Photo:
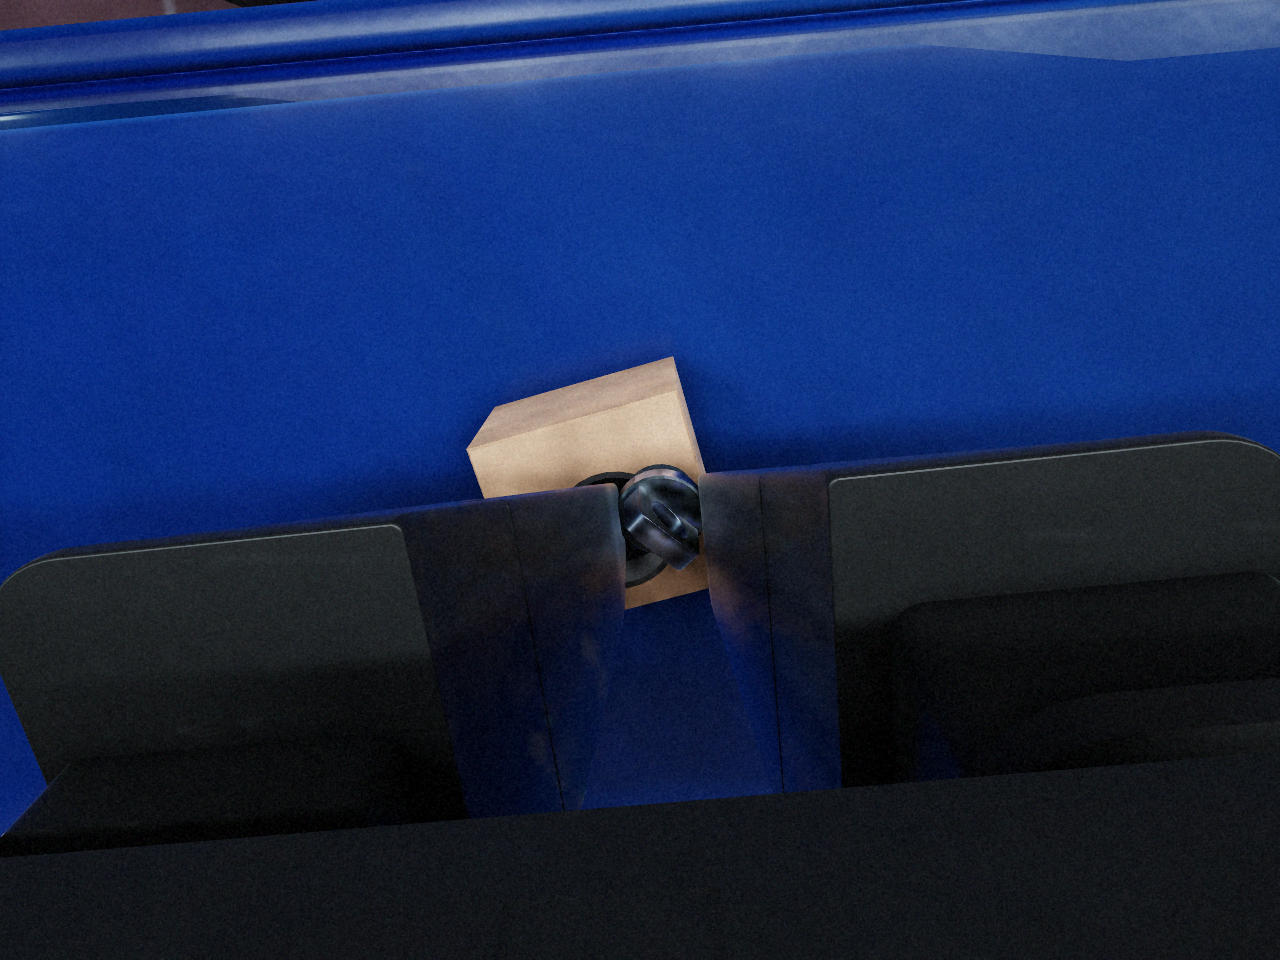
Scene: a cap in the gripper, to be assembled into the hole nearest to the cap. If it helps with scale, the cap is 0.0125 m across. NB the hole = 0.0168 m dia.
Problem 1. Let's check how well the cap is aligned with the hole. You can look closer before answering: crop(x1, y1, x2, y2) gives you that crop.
crop(520, 260, 910, 650)
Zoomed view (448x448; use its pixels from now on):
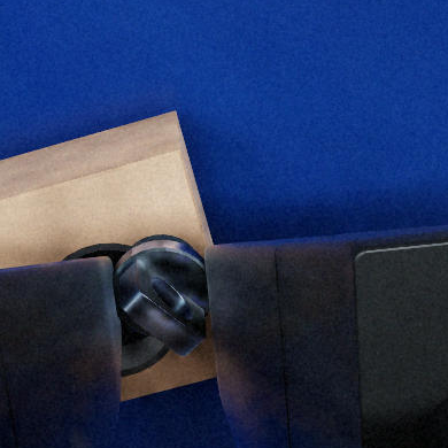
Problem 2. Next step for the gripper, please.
Swing the cap's back end 10° toward the camera, pivoting on its leading end. Move the cap 6.2 mm left and 6.8 mm away from the camera. Then push it straight in.
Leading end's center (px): [161, 269]
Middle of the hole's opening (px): [110, 311]
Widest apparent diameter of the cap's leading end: 81 px
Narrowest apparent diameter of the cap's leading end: 70 px
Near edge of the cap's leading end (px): [163, 233]
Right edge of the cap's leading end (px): [201, 270]
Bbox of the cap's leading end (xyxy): [120, 233, 201, 304]
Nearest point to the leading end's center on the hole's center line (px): [110, 317]
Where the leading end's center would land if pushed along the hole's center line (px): [161, 264]
